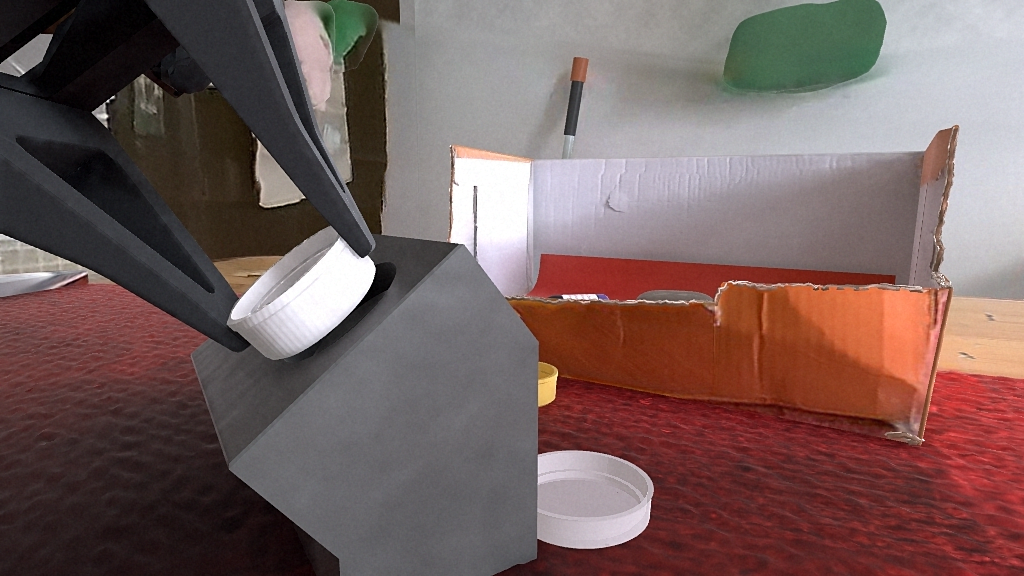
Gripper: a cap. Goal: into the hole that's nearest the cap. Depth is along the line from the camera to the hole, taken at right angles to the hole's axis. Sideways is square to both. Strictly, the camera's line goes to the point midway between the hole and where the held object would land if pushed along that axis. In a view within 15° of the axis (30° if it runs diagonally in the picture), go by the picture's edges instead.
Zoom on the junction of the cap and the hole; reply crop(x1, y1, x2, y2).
crop(200, 160, 460, 420)
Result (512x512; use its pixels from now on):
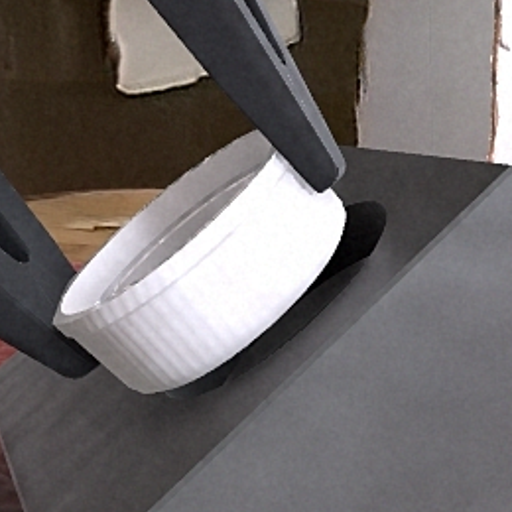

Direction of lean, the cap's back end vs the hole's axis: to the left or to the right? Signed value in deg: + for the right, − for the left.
-0.4

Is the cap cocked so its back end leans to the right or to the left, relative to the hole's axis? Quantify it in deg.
left, 0.4°
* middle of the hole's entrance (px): (274, 294)
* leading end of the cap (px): (245, 299)
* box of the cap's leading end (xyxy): [138, 209, 352, 400]
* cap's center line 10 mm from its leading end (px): (189, 241)
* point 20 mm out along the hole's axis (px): (162, 173)
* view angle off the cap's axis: 74.4°
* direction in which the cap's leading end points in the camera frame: [0.55, 0.72, 0.42]
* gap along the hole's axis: 1.7 mm
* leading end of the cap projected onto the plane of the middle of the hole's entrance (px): (254, 309)
